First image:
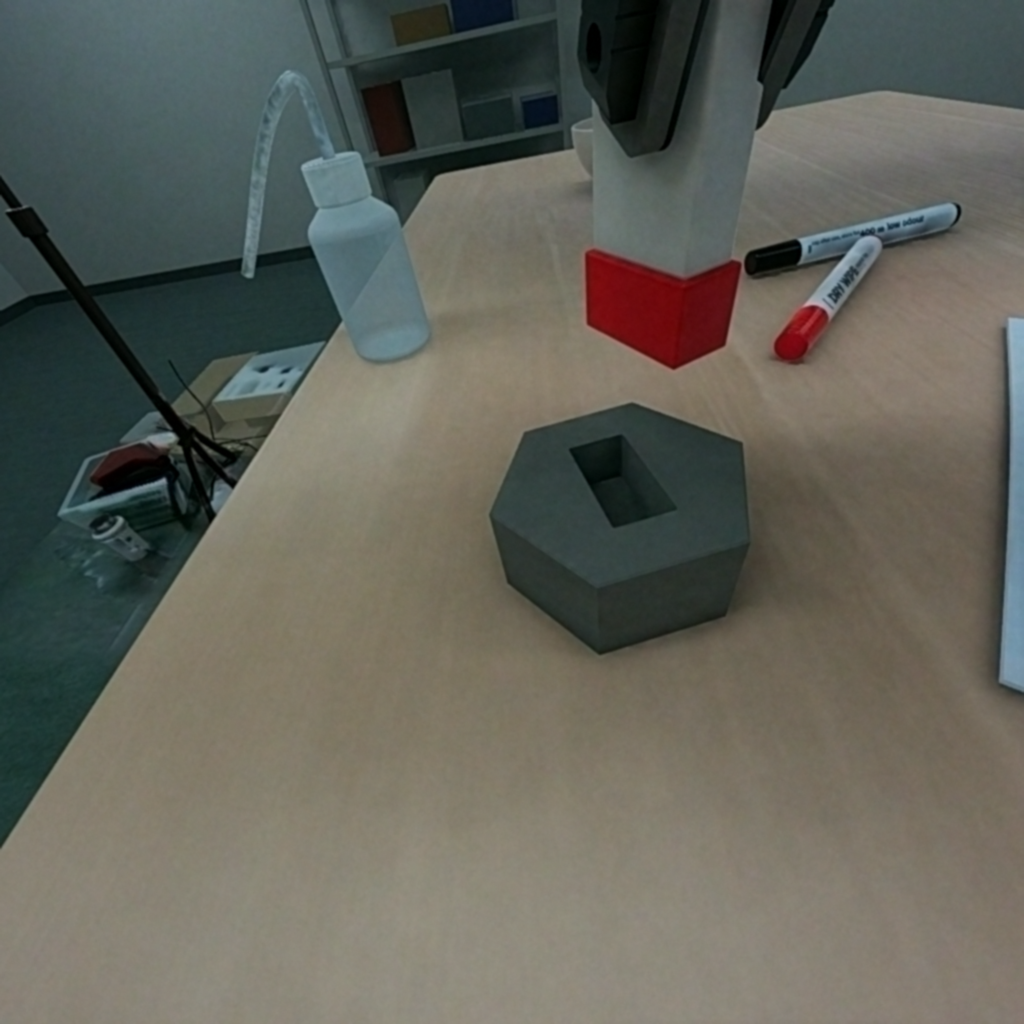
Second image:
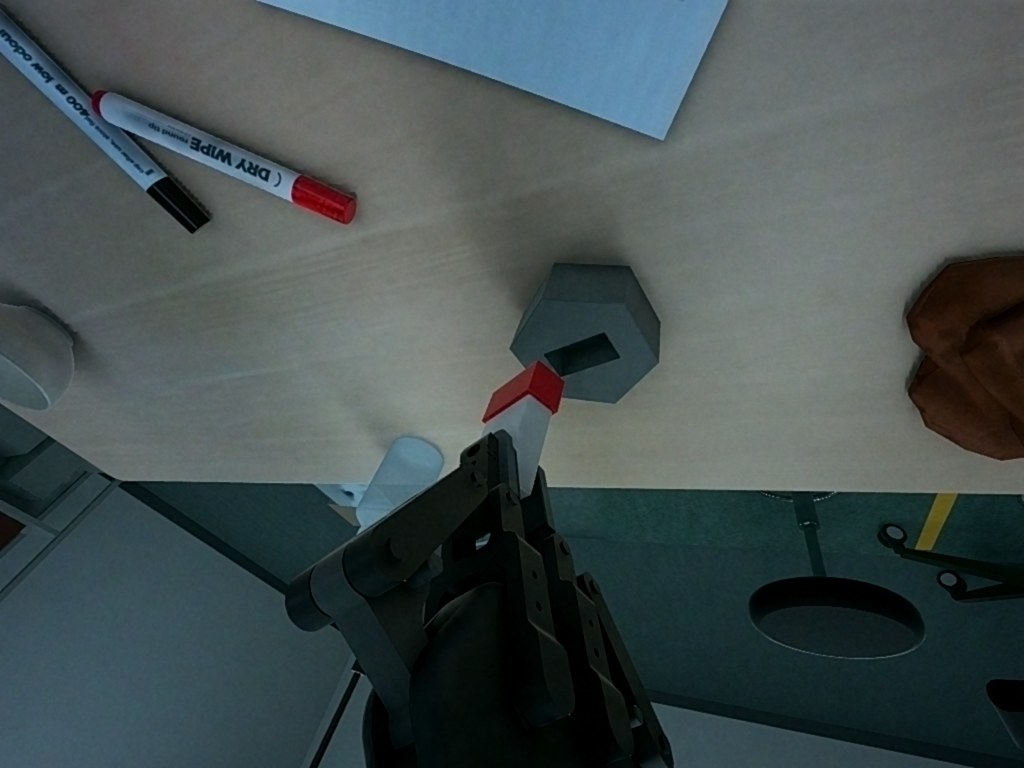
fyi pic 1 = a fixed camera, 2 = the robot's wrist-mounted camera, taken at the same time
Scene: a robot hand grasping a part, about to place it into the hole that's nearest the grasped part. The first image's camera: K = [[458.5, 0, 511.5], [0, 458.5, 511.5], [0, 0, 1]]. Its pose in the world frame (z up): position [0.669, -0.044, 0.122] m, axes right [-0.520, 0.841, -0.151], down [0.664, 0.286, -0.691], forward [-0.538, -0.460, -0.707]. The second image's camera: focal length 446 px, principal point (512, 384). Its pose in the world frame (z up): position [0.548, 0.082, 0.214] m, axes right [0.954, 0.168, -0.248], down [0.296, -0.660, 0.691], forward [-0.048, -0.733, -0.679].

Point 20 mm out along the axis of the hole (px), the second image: (575, 380)
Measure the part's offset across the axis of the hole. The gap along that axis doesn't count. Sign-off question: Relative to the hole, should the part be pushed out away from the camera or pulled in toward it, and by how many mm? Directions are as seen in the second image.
Out away from the camera, 1.0 mm
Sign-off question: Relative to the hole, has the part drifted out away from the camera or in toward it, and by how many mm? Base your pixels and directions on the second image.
In toward the camera, 1.0 mm
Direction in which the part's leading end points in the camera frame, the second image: [0.25, -0.68, 0.69]
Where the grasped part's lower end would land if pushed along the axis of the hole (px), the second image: (541, 344)
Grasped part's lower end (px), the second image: (527, 387)
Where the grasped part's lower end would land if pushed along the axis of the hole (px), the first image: (644, 434)
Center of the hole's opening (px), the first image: (618, 476)
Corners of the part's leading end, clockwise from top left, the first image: (585, 325), (632, 306), (727, 347), (673, 371)
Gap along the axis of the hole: 34.7 mm
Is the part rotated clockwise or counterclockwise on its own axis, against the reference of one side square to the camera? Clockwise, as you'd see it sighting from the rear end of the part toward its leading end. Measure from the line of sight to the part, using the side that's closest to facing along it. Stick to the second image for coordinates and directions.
Clockwise
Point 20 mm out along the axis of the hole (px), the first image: (619, 423)
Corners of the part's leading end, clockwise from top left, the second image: (492, 392), (538, 358), (566, 381), (518, 412)
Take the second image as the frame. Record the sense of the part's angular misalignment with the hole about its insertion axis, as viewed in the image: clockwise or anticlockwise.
anticlockwise
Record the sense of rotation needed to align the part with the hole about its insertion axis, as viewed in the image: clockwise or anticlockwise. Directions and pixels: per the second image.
clockwise
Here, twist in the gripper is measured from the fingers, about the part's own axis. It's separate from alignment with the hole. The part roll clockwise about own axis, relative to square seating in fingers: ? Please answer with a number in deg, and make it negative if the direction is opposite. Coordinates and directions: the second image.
-12
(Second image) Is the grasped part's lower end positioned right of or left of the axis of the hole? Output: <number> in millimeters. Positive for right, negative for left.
-23.0
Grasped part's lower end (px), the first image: (650, 335)
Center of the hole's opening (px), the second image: (581, 356)
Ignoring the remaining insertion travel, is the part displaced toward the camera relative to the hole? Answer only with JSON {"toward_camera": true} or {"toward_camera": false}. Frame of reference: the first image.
{"toward_camera": false}
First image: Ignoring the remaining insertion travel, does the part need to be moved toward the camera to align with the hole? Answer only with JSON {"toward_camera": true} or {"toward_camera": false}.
{"toward_camera": true}
